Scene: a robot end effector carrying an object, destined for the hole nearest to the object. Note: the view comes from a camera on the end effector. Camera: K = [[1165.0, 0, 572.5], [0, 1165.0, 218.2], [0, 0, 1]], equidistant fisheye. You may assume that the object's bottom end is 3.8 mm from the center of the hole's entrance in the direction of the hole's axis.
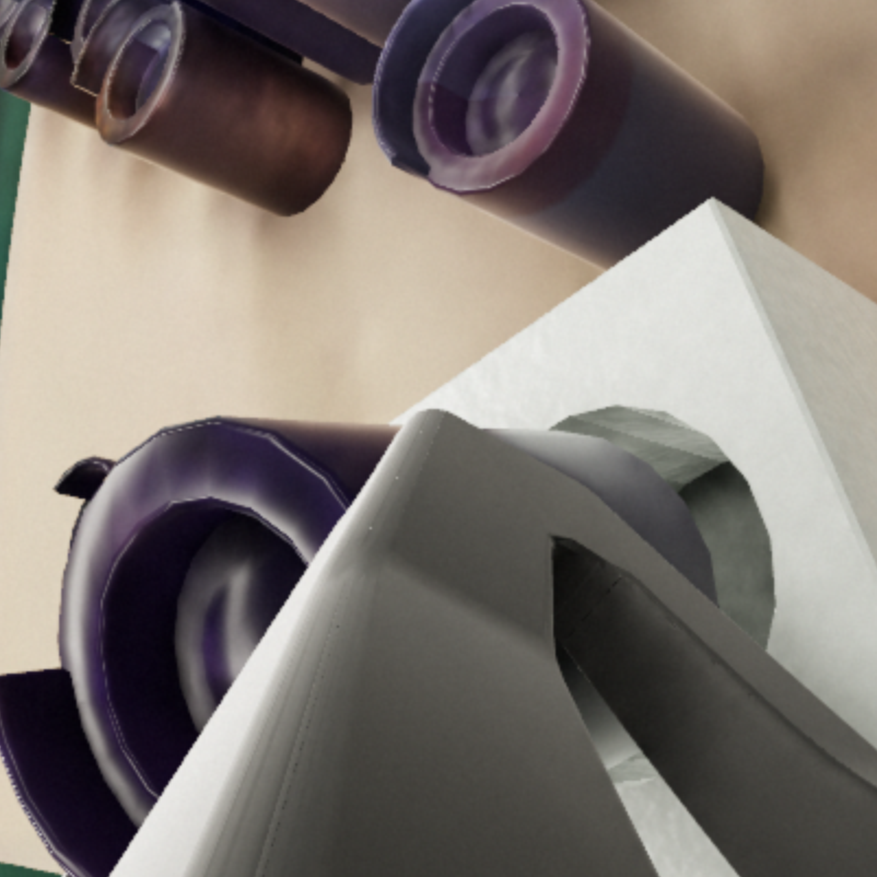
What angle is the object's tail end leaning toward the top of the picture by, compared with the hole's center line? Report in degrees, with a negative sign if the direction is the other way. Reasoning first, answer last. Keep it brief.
Leading end at [558, 600]
30 mm back along its center line: [348, 648]
If it were straight, that would be at [296, 568]
The difference has a component of 69.9 px toward the bottom of the picture
At about 14.36 px/mm, that's 69.9 / 14.36 = 4.9 mm
Its tail end leans asin(4.9 / 30) = 9° that way, so its leading end points toward the top of the picture
Final answer: -9

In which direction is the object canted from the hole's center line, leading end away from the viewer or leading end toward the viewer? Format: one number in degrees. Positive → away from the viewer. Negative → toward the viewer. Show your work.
Leading end at [558, 600]
30 mm back along its center line: [348, 648]
If it were straight, that would be at [296, 568]
The difference has a component of 51.4 px toward the viewer
At about 9.6 px/mm, that's 51.4 / 9.6 = 5.4 mm
Its tail end leans asin(5.4 / 30) = 10° that way, so its leading end points away from the viewer
Final answer: 10

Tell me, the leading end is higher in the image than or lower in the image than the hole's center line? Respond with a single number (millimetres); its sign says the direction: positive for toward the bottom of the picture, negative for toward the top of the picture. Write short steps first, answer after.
Leading end at [558, 600], hole at [600, 595]
Gap along the axis ≈ 3.8 mm
Pushed straight in, it lands at [584, 603]
Its miss has a component of 9.7 px toward the bottom of the picture
Scale that way ≈ 10.85 px/mm
Offset = 9.7 / 10.85 = 0.9 mm
Final answer: 0.9

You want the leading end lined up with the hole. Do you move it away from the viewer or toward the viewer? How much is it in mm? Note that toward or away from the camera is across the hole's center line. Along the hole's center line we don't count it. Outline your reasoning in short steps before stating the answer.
Leading end at [558, 600], hole at [600, 595]
Gap along the axis ≈ 3.8 mm
Pushed straight in, it lands at [584, 603]
Its miss has a component of 15.5 px away from the viewer
Scale that way ≈ 8.92 px/mm
Offset = 15.5 / 8.92 = 1.7 mm
Final answer: 1.7 mm toward

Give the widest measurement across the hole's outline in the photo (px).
380

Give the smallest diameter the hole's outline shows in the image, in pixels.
314

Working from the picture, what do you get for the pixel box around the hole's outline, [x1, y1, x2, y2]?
[456, 408, 774, 786]

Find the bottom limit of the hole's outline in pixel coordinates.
[580, 785]

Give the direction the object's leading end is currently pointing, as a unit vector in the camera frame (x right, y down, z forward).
[0.46, 0.17, 0.87]

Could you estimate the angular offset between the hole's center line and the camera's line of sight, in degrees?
36
